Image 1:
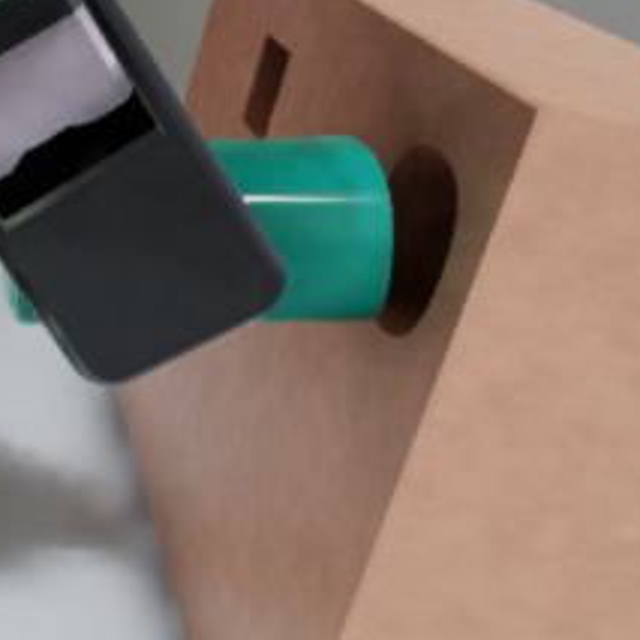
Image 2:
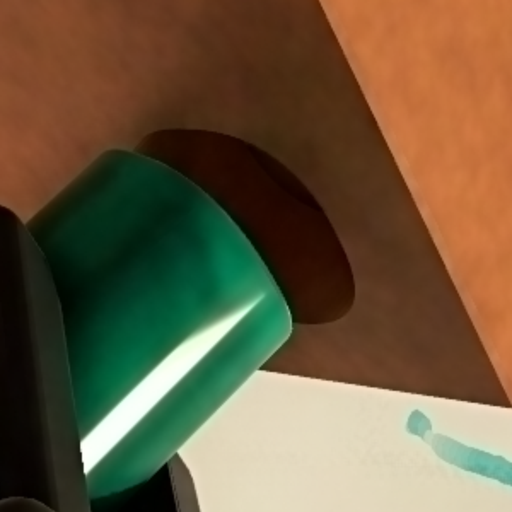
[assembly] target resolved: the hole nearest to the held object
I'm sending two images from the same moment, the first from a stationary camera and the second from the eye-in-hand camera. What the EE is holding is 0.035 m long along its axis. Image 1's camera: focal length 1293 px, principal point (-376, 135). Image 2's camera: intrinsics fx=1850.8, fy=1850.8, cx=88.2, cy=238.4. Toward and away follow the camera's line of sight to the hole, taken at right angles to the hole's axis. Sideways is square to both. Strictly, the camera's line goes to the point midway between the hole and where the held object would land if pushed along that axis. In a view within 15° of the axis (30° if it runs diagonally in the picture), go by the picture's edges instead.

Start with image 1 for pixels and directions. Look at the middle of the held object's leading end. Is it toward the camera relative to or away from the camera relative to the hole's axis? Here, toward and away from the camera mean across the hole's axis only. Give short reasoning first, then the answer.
Image 1: leading end at (358, 227), hole at (407, 239)
Image 2: leading end at (196, 242), hole at (240, 228)
Let g be the gap along the axis, d the offset away from image 1's camera, and s the offset downward in image 1
s ≈ -0.2 mm
In image 1 it looks 4.4 mm out along the axis: 0.93 g + 0.36 d = 4.4
In image 2 it looks -1.8 mm across the axis (right is positive): -0.94 d - 0.33 s = -1.8
Solving: g = 4.0 mm, d = 2.0 mm
Final answer: Away

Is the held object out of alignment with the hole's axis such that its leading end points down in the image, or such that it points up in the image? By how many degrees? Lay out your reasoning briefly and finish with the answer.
Leading end at (358, 227)
10 mm back along its center line: (254, 229)
If it were straight, that would be at (256, 207)
The difference has a component of 22.3 px down in the image
At about 9.61 px/mm, that's 22.3 / 9.61 = 2.3 mm
Its rear end leans asin(2.3 / 10) = 13° that way, so its leading end points up in the image
Final answer: Up, 13°
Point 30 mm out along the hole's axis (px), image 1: (100, 179)
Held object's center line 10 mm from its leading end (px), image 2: (102, 333)
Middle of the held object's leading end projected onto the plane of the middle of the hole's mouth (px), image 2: (226, 208)
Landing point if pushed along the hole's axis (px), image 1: (399, 235)

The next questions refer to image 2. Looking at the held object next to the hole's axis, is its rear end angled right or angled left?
Left
